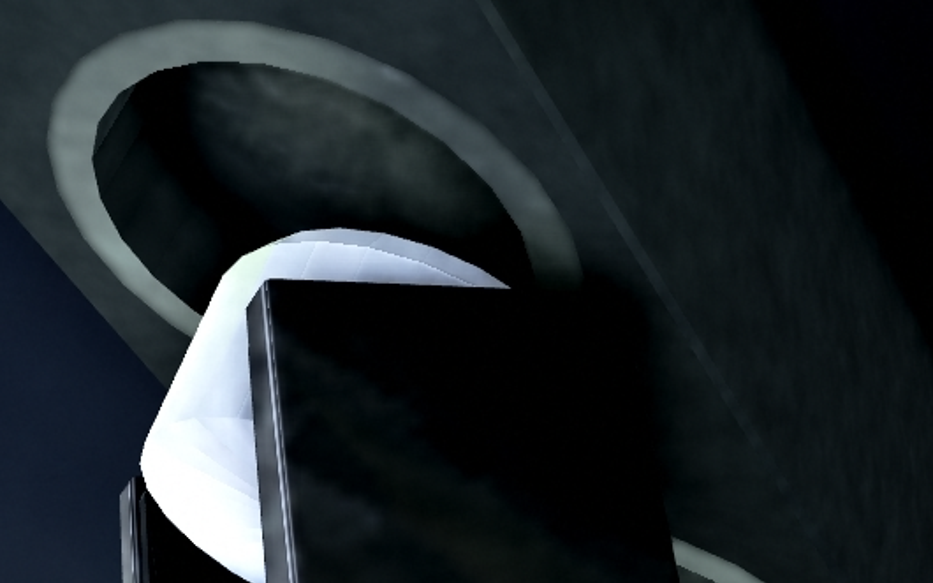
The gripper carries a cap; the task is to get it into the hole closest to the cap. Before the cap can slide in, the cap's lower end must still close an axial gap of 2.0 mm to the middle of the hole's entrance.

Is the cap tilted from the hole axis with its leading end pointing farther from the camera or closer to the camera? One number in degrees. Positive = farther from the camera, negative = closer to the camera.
-3.8

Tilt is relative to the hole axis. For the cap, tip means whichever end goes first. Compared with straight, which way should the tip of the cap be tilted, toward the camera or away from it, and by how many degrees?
Away from the camera, 3.8°

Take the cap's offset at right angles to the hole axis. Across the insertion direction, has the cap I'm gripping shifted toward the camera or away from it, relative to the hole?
It has shifted away from the camera.
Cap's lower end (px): (413, 345)
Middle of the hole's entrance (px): (307, 235)
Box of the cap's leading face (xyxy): [235, 218, 600, 455]
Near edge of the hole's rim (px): (362, 93)
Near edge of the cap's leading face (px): (463, 251)
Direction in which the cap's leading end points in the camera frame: [0.37, -0.76, 0.53]
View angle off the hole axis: 54.7°
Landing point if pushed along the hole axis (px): (422, 323)
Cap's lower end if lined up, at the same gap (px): (296, 256)
